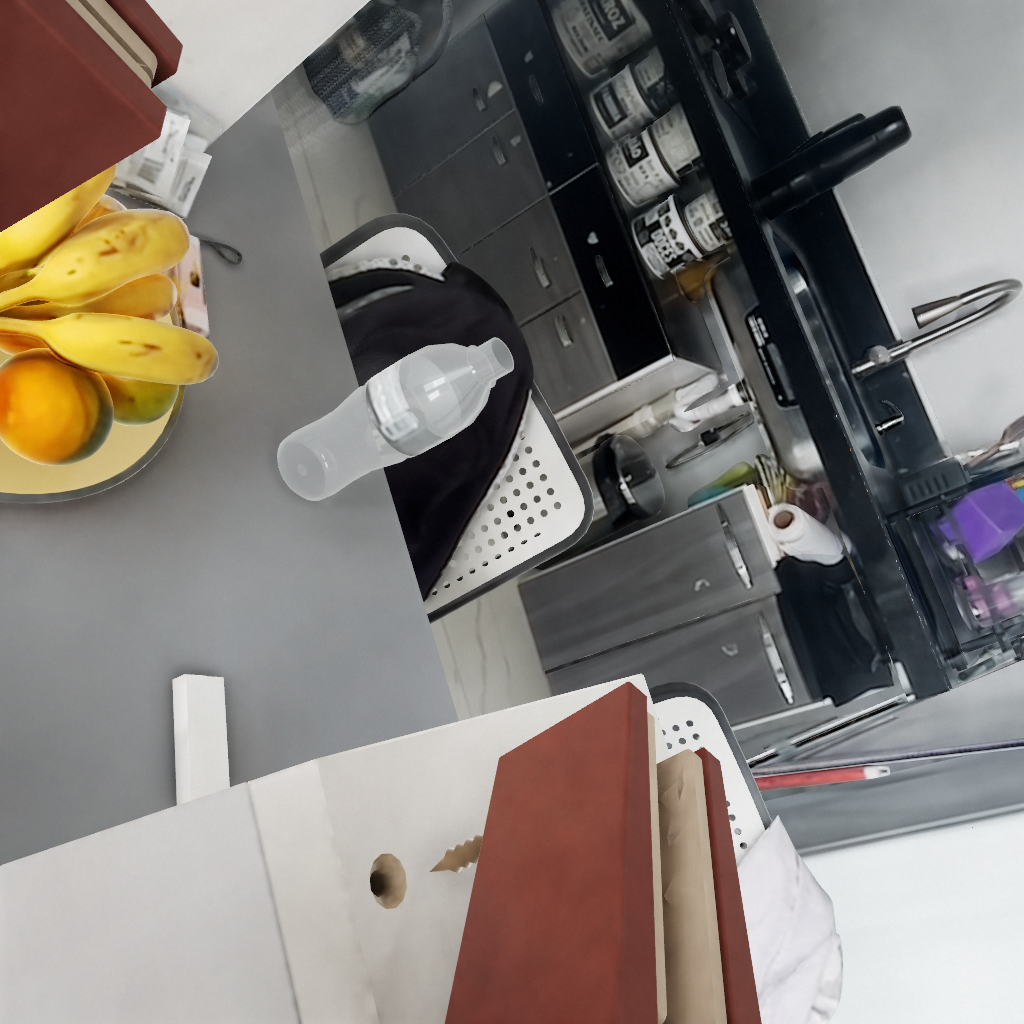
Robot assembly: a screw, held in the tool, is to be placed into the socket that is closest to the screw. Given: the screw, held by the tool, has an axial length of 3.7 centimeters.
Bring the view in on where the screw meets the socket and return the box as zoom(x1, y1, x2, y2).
zoom(360, 800, 520, 960)
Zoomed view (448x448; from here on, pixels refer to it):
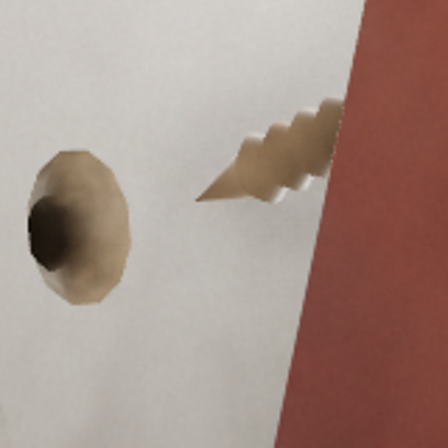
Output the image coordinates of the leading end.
x=194, y=201
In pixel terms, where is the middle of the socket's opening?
x=79, y=226
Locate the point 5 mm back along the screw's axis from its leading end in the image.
x=265, y=167
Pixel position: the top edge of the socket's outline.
x=69, y=160
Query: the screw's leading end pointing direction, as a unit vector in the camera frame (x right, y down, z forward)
[-0.76, 0.51, 0.40]
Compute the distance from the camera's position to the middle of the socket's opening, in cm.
14.4 cm
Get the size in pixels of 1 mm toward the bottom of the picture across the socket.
20.5
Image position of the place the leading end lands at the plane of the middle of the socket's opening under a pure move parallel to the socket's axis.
x=114, y=219
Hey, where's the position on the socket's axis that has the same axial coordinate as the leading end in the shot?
x=161, y=207
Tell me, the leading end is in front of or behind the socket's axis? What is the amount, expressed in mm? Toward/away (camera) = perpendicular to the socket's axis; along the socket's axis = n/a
3 mm behind
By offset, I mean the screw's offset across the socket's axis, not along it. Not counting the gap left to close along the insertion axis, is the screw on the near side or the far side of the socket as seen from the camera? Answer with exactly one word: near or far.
far
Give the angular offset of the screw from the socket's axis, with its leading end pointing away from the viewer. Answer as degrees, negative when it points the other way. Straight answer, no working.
-2
